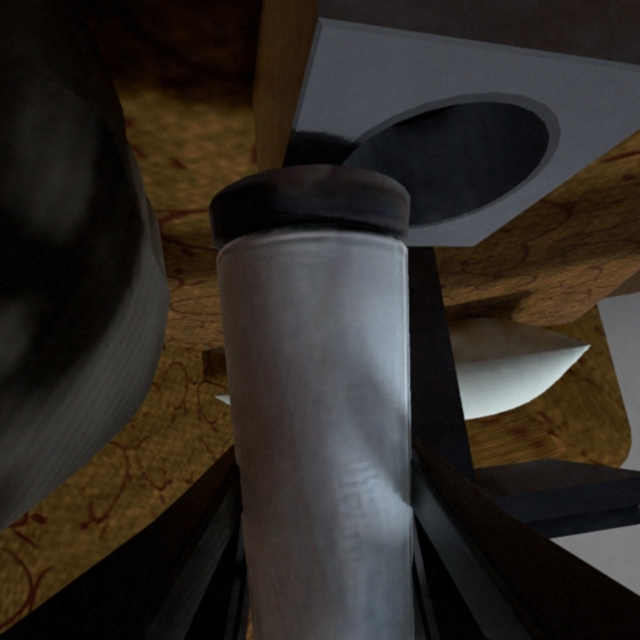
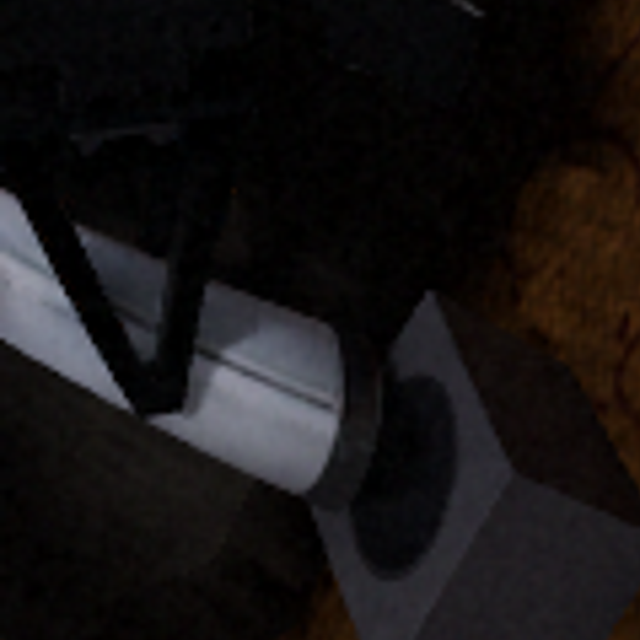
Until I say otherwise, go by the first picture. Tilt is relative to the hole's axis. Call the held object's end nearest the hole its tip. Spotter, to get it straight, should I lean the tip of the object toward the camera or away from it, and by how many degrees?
Away from the camera, 5°

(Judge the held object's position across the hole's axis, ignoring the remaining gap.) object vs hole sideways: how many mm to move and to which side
30.0 mm, right

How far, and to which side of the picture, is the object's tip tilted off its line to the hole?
3° to the right

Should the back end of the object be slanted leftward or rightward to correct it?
It should be slanted rightward.
